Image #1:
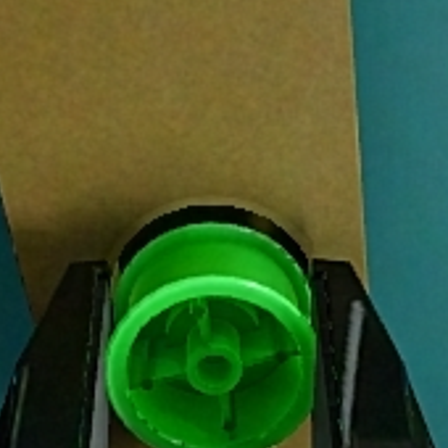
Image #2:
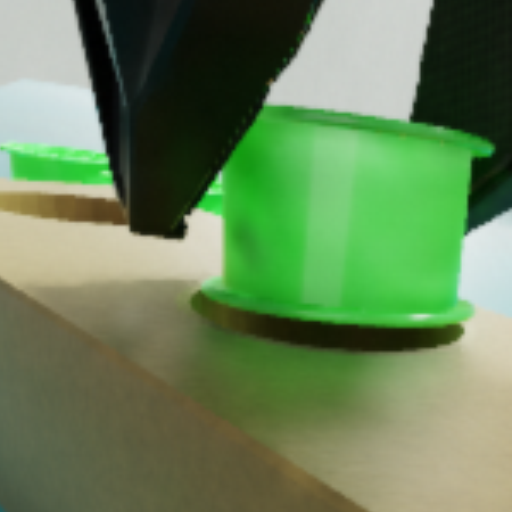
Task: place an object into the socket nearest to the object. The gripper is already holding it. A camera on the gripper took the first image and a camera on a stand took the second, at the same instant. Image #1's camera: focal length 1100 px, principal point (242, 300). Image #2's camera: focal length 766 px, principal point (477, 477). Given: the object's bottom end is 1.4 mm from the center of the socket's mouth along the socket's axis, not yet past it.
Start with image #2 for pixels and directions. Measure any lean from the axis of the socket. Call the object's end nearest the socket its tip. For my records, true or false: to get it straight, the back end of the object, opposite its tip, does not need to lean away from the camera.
True
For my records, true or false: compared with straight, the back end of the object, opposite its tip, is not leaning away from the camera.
False
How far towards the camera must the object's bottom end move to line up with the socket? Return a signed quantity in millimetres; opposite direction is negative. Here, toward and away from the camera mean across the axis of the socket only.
-2
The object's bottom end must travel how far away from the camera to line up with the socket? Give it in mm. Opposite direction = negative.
+2
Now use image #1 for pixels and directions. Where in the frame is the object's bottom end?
(212, 311)
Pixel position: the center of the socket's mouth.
(212, 294)
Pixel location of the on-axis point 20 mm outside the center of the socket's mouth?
(210, 386)
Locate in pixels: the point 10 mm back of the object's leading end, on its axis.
(213, 350)
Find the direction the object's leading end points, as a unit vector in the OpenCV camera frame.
[-0.03, -0.47, 0.88]
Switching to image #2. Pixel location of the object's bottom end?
(342, 303)
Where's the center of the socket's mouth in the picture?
(332, 311)
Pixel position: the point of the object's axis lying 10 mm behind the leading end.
(348, 196)
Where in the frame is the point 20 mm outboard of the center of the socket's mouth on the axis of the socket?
(348, 94)
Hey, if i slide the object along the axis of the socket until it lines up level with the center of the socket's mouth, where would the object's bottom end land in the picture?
(341, 316)
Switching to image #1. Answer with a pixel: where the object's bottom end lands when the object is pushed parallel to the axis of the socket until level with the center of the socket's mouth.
(213, 306)
